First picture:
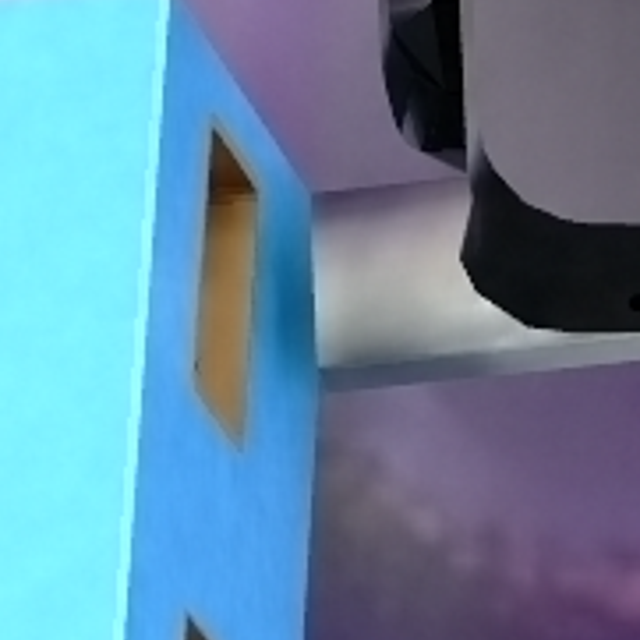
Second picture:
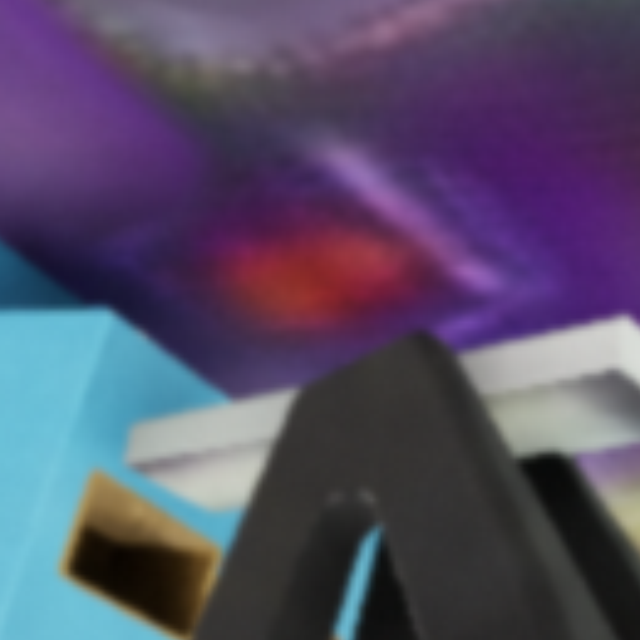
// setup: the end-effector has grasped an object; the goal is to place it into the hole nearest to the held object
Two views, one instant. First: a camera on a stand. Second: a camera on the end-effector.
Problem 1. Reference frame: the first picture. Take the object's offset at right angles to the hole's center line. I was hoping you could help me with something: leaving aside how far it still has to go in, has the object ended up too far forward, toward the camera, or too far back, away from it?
back
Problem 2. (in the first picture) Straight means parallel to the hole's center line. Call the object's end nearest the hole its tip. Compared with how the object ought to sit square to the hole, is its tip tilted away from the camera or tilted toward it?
Toward it
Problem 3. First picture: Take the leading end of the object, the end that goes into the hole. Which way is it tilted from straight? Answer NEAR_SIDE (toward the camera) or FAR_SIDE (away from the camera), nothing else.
NEAR_SIDE
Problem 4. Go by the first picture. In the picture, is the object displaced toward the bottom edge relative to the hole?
Yes
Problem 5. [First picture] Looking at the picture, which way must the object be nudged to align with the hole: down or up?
Up
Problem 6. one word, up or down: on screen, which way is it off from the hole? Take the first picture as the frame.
down
